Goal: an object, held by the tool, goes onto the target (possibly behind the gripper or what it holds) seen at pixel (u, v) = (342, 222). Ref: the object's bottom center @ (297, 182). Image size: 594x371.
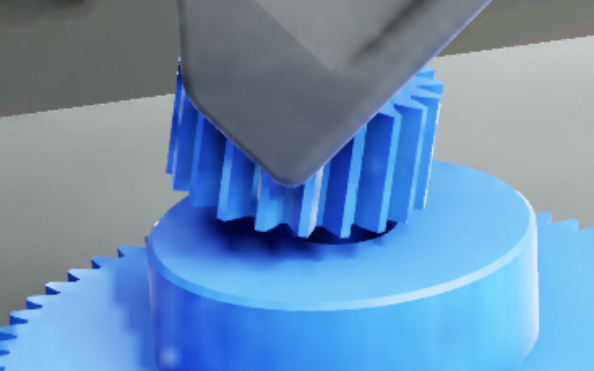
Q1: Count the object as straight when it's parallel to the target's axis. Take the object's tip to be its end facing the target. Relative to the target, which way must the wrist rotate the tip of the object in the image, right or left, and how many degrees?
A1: Right, 10 degrees
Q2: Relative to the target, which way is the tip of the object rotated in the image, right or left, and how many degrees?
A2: Left, 10 degrees
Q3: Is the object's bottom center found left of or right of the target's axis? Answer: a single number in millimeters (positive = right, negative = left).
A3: -3.7
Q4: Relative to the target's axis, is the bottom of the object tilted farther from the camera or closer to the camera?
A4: Farther
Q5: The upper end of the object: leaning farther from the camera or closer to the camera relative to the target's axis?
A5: Closer
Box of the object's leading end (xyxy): [165, 132, 426, 237]
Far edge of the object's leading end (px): (297, 134)
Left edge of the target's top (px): (145, 236)
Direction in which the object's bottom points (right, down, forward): [-0.16, 0.96, 0.23]
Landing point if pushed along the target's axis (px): (300, 224)
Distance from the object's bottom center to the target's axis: 3.7 mm
